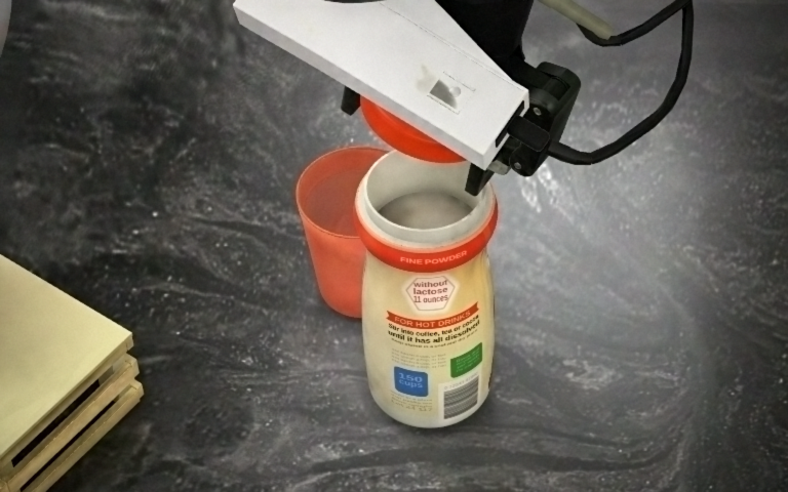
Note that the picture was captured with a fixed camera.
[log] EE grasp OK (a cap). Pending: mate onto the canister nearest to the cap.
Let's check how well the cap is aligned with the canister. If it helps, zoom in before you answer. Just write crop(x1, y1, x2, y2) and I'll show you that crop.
crop(320, 30, 580, 290)
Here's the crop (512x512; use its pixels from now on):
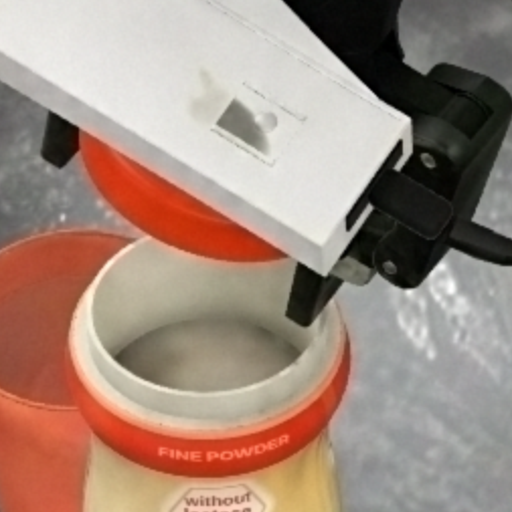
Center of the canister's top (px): [206, 307]
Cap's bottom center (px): [215, 160]
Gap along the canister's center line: 32 mm
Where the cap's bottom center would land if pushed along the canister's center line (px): [218, 245]

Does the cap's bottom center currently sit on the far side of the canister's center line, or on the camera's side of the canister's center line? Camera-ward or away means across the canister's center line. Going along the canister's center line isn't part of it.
Far side

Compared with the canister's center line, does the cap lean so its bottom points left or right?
Left

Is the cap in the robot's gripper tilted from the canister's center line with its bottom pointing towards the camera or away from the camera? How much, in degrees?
0.0°
